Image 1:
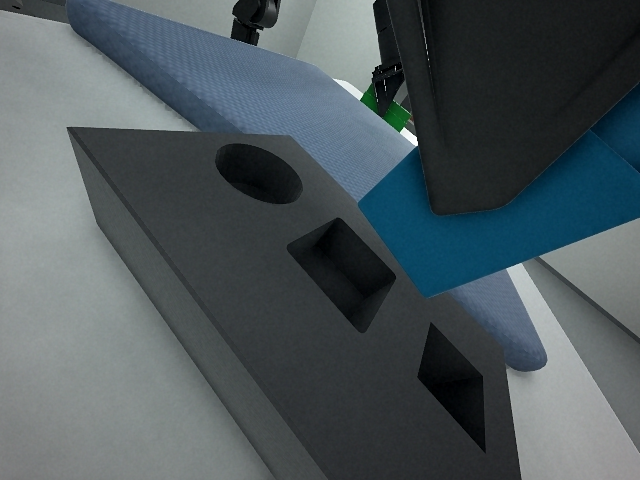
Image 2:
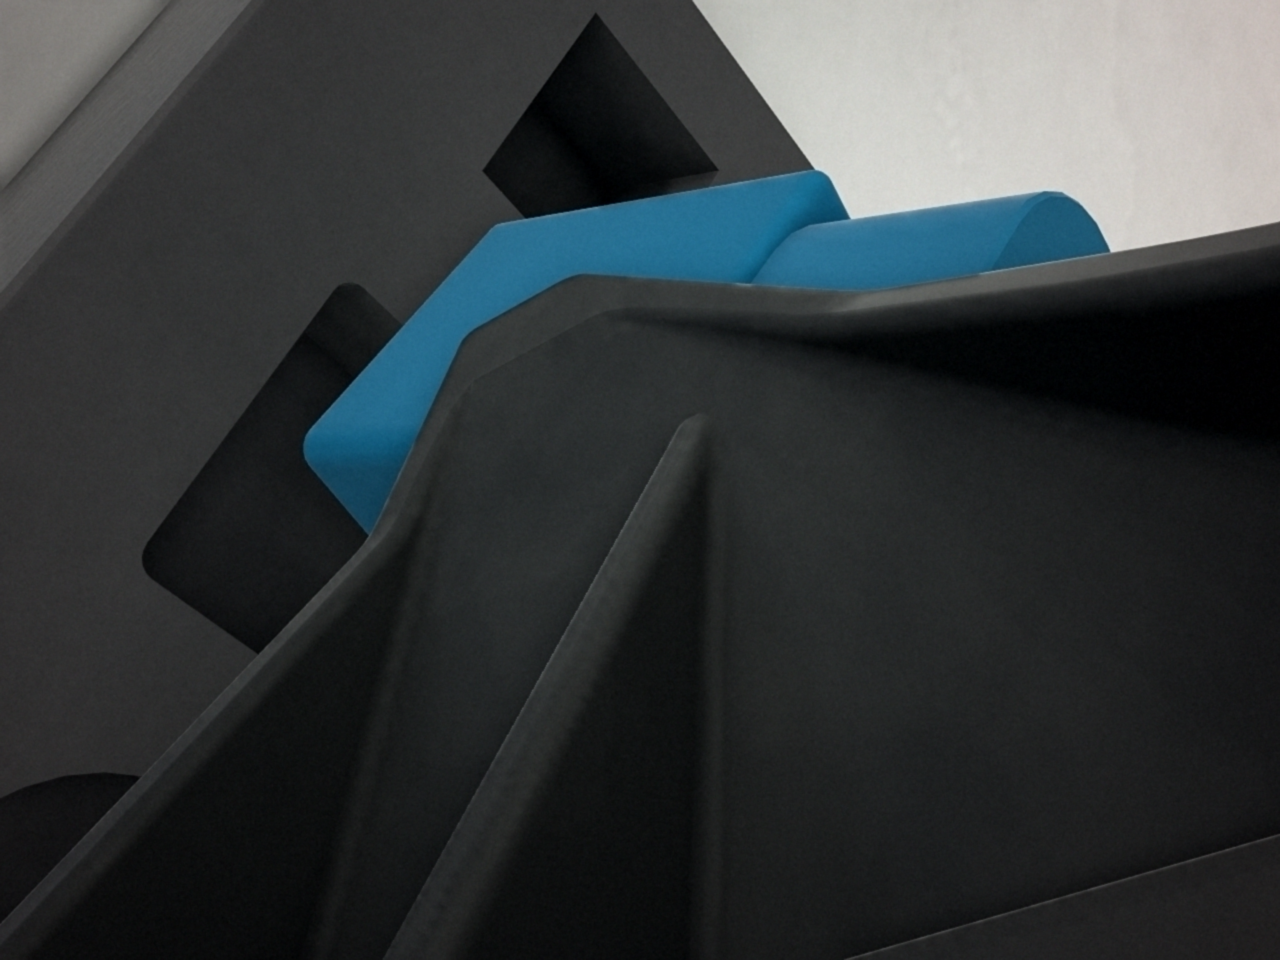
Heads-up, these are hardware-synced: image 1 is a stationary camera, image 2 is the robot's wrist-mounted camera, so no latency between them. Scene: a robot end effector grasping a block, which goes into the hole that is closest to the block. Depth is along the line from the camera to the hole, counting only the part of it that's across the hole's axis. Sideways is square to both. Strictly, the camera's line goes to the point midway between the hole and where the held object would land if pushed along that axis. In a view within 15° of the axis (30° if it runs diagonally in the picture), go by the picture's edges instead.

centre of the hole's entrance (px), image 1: (348, 263)
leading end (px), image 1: (409, 235)
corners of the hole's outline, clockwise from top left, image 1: (283, 246), (339, 216), (397, 276), (362, 337)
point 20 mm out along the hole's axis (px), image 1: (383, 232)
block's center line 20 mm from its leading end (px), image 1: (472, 194)
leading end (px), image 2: (501, 453)
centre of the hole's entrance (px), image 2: (374, 519)
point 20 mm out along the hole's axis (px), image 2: (477, 533)
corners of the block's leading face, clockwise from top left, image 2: (502, 214), (664, 458), (500, 692), (291, 447)
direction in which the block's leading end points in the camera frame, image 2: [-0.72, 0.00, 0.70]
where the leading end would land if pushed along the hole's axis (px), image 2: (377, 447)
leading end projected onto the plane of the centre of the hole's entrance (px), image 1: (364, 270)
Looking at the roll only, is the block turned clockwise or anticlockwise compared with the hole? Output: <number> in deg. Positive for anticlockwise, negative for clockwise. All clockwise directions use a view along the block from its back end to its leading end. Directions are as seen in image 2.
-9
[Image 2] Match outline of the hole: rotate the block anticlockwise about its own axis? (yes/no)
yes
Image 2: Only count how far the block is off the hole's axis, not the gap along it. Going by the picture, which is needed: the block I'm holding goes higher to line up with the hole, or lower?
lower
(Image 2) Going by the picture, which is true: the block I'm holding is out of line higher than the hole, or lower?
higher
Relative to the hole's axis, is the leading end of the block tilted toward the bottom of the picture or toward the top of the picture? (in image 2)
down
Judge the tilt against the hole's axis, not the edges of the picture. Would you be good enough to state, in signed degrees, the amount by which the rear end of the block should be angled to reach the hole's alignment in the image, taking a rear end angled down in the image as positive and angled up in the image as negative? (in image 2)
+3°
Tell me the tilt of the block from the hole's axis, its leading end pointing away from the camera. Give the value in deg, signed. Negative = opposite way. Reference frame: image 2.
-5
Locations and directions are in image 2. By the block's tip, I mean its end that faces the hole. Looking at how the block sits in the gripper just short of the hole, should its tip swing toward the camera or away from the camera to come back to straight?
Its tip should swing 5° away from the camera.
